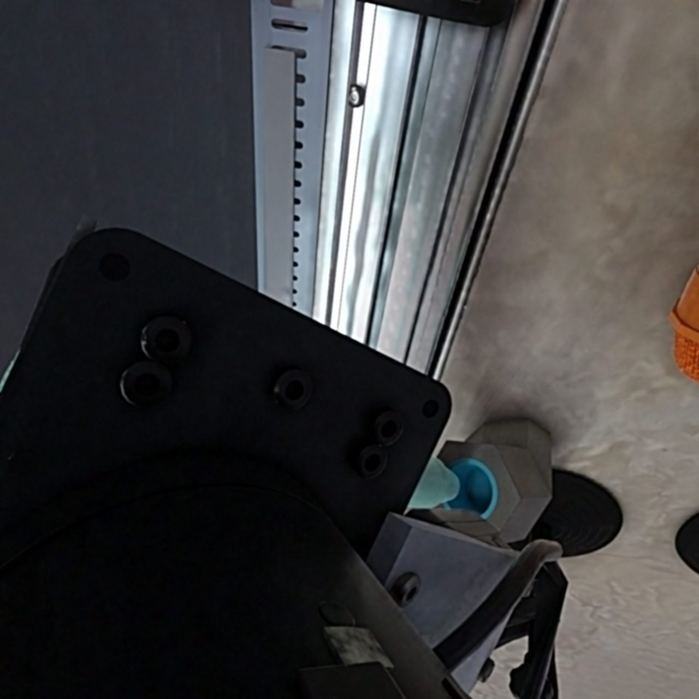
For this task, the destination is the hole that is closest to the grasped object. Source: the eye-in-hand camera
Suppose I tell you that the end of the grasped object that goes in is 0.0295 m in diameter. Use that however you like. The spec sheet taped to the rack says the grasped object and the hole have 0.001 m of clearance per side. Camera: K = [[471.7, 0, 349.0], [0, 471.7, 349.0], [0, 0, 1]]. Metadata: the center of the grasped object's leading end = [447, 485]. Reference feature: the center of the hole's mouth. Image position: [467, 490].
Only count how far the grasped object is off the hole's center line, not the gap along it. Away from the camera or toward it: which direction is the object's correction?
Toward the camera.

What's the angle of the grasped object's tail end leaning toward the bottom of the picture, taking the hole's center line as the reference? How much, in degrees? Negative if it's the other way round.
-5

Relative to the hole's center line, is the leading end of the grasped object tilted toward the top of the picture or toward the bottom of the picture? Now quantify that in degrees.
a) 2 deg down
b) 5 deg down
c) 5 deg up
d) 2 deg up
b
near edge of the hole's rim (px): [492, 489]
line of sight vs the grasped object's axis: 27 deg
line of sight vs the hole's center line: 27 deg
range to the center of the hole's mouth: 30.1 cm
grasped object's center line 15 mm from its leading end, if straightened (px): [435, 485]
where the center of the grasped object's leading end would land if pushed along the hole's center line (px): [448, 485]
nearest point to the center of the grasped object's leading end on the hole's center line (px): [466, 490]
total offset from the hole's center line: 12 mm
